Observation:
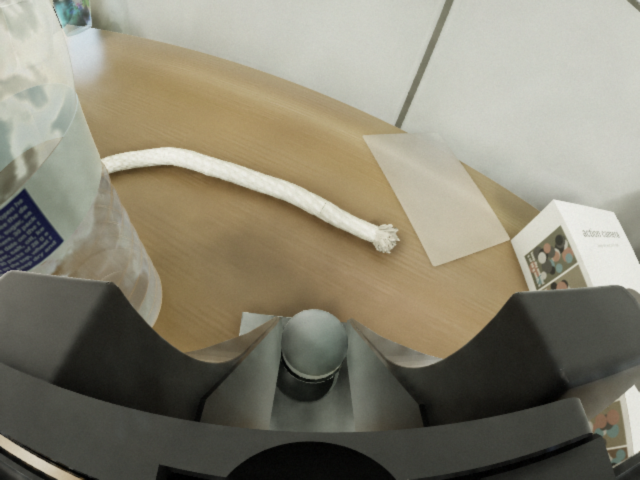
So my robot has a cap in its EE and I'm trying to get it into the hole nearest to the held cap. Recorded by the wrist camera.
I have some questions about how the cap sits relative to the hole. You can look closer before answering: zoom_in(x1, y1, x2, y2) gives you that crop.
zoom_in(230, 290, 420, 480)
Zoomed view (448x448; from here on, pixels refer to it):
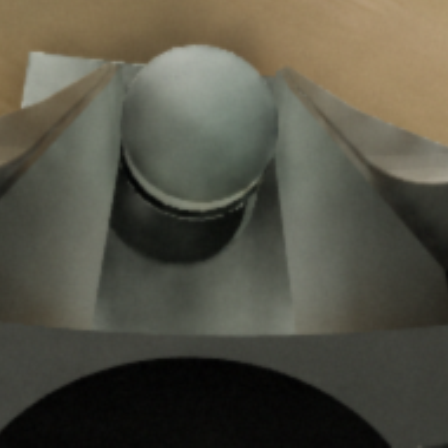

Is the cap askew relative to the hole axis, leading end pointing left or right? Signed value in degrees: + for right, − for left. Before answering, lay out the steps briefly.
Leading end at (194, 140)
10 mm back along its center line: (200, 126)
If it were straight, that would be at (203, 128)
The difference has a component of 3.3 px left
At about 5.56 px/mm, that's 3.3 / 5.56 = 0.6 mm
Its top leans asin(0.6 / 10) = 3° that way, so its leading end points right
Final answer: +3

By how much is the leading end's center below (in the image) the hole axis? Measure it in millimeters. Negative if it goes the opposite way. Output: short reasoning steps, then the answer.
Leading end at (194, 140), hole at (178, 182)
Gap along the axis ≈ 2.2 mm
Pushed straight in, it lands at (192, 143)
Its miss has a component of 39.8 px up in the image
Scale that way ≈ 5.01 px/mm
Offset = 39.8 / 5.01 = 7.9 mm
Final answer: -7.9

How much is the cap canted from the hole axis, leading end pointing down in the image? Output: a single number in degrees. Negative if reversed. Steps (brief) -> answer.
Leading end at (194, 140)
10 mm back along its center line: (200, 126)
If it were straight, that would be at (203, 128)
The difference has a component of 1.1 px up in the image
At about 5.35 px/mm, that's 1.1 / 5.35 = 0.2 mm
Its top leans asin(0.2 / 10) = 1° that way, so its leading end points down in the image
Final answer: +1

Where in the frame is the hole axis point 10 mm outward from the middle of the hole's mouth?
(185, 172)

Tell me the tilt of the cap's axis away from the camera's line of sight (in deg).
16
